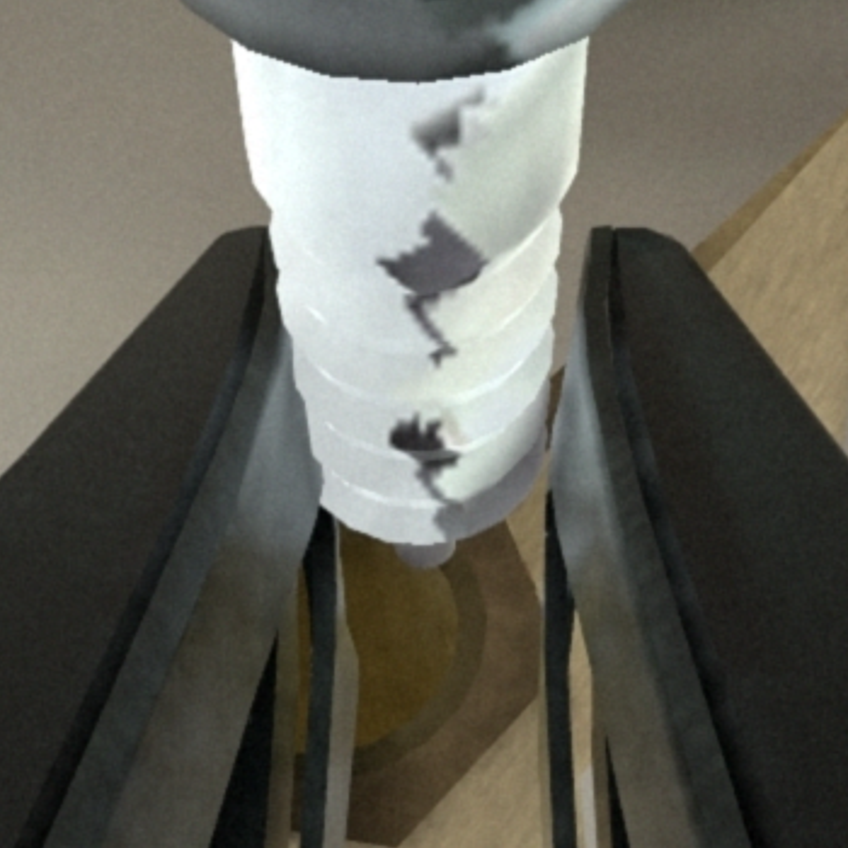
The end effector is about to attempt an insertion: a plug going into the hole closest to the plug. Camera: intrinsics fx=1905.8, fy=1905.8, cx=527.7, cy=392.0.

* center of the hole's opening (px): (326, 631)
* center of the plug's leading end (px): (424, 541)
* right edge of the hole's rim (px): (455, 598)
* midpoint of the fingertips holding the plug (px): (431, 348)
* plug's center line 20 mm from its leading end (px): (417, 282)
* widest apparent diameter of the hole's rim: 265 px
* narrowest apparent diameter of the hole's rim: 227 px
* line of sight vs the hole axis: 30°
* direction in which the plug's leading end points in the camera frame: [-0.03, 0.57, 0.82]
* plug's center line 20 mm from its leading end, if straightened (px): (373, 277)
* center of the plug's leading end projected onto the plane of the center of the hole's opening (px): (445, 648)
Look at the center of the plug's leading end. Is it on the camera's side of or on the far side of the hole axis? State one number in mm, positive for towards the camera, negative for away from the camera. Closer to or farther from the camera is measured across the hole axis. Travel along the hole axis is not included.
3
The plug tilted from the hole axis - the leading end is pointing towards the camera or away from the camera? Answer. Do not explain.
away
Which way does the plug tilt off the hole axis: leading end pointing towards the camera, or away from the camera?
away
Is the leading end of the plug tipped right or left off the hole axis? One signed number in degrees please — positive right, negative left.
-5
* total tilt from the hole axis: 5°
